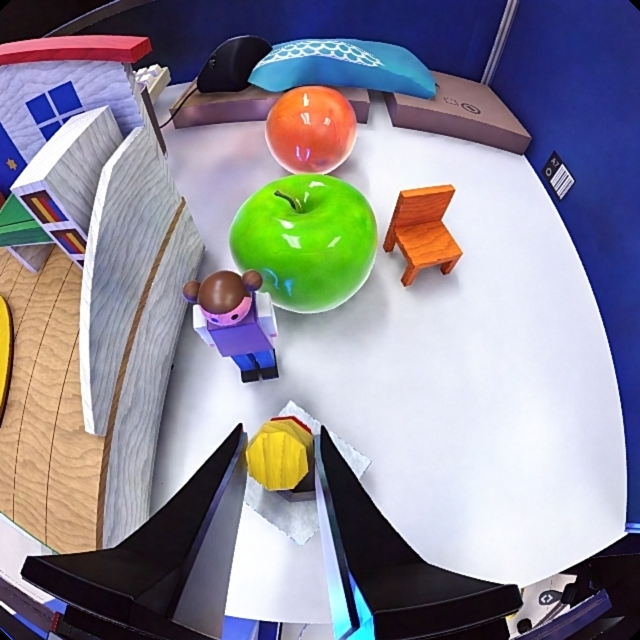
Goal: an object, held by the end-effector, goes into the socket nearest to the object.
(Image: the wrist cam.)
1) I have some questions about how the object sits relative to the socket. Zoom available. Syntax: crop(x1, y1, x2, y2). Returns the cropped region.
crop(170, 330, 390, 550)
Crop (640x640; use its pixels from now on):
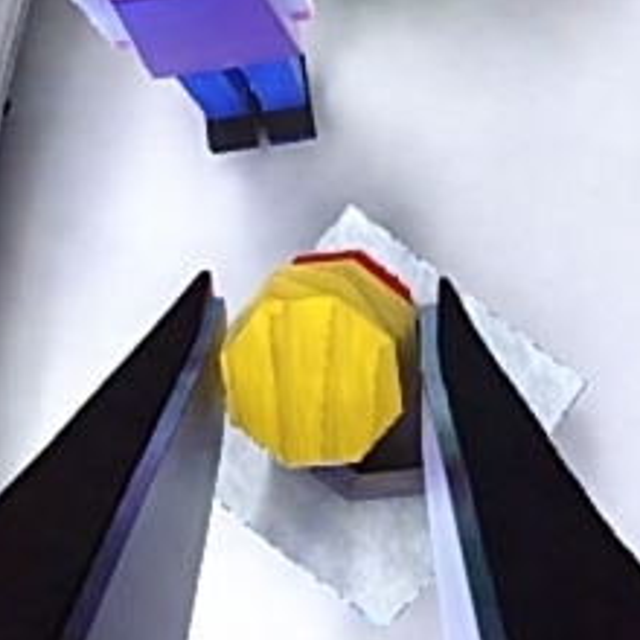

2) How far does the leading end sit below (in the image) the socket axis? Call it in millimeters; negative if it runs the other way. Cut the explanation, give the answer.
-11.5

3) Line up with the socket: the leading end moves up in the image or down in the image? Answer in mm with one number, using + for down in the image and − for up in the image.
11.5

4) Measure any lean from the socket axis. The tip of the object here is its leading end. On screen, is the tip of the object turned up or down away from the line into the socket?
up
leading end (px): (339, 323)
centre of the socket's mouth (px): (379, 400)
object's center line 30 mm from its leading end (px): (318, 369)
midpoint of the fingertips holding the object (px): (327, 299)
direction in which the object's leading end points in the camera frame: [-0.03, 0.22, 0.98]
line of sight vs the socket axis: 4.0°

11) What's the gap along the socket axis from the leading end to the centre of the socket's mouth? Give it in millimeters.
Unclear when looking along the axis: about 0 to 9 mm. A side view would settle it.
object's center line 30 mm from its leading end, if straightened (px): (318, 315)
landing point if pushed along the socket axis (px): (342, 323)
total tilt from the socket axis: 11.6°
